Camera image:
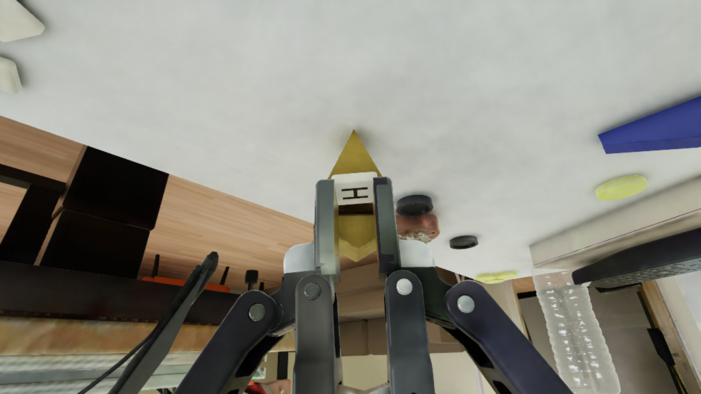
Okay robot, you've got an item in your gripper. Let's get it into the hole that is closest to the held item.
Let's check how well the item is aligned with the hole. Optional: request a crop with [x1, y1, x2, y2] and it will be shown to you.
[310, 170, 410, 270]
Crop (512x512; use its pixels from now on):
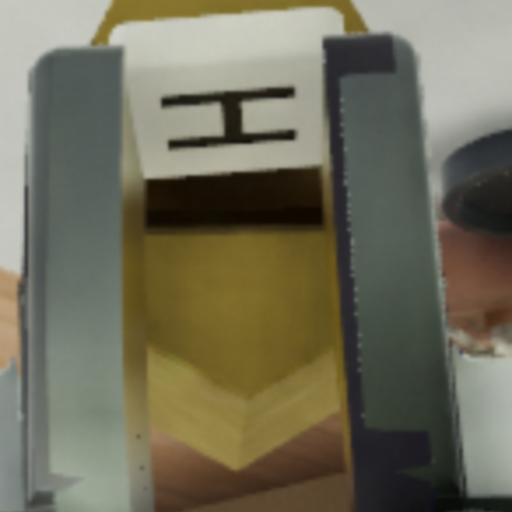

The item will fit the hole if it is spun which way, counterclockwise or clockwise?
clockwise

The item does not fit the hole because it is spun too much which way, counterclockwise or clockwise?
counterclockwise

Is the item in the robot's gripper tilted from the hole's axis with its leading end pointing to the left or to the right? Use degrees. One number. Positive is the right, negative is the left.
5

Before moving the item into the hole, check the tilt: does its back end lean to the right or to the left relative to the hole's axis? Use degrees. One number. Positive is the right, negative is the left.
-5

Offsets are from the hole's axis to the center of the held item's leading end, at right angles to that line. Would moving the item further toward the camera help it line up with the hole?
No

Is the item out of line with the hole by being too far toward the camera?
Yes

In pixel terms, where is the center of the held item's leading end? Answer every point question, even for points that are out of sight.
(236, 152)

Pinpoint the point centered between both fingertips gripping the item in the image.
(231, 85)

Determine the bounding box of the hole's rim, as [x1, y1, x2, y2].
[133, 161, 347, 227]

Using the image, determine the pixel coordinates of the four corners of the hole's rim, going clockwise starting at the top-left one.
(133, 163), (342, 161), (347, 224), (133, 227)

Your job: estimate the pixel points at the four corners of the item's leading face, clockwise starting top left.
(131, 138), (339, 121), (344, 167), (132, 184)

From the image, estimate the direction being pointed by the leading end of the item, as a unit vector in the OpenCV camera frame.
[0.06, 0.50, 0.86]

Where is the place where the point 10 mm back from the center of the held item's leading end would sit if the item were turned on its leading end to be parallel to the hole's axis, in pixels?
(241, 99)

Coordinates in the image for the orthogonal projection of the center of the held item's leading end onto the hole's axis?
(246, 118)

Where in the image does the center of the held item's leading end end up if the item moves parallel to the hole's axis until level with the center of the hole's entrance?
(230, 226)
